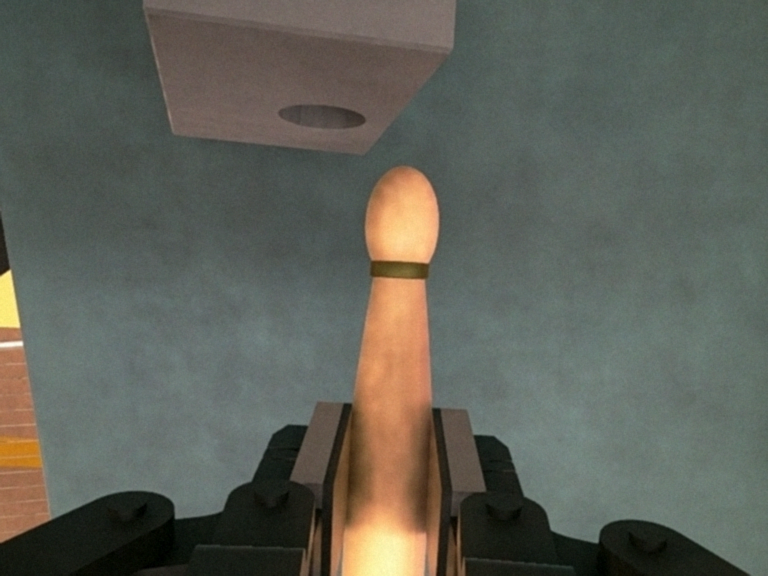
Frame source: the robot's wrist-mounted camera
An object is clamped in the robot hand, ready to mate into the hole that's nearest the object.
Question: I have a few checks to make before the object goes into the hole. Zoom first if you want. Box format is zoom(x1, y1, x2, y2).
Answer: zoom(180, 10, 550, 380)
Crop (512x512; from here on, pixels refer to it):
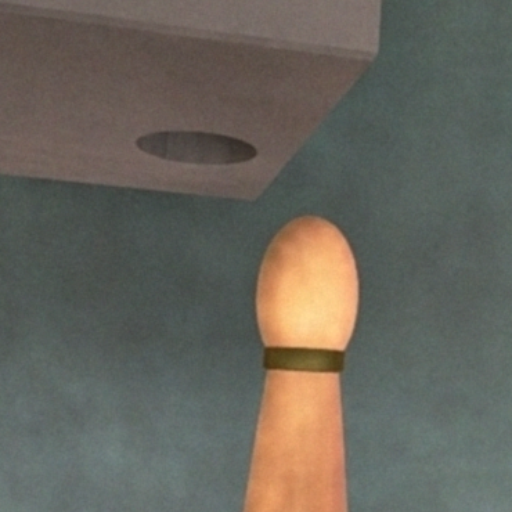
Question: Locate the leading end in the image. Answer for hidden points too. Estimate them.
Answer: [311, 217]
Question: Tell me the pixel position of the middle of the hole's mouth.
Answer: [196, 148]
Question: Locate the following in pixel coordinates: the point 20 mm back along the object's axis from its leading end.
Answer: [303, 364]
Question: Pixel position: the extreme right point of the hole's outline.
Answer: [258, 153]
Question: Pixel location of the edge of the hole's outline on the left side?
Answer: [134, 144]
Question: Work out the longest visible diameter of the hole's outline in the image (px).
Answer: 122
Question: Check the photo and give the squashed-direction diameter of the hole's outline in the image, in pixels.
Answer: 32
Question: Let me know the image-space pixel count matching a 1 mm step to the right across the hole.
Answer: 7.4
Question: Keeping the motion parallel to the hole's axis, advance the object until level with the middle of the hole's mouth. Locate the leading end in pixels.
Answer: [315, 155]
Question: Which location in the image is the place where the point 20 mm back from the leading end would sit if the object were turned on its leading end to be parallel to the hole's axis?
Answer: [302, 363]
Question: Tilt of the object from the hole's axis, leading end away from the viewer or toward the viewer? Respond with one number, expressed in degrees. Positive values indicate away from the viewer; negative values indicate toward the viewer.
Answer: -4
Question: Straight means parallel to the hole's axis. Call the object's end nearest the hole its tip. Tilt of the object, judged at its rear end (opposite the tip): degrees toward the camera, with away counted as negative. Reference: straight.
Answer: -4°
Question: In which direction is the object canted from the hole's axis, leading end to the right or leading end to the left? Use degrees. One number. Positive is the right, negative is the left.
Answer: 0
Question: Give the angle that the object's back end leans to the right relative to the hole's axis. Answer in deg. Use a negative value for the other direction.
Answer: 0
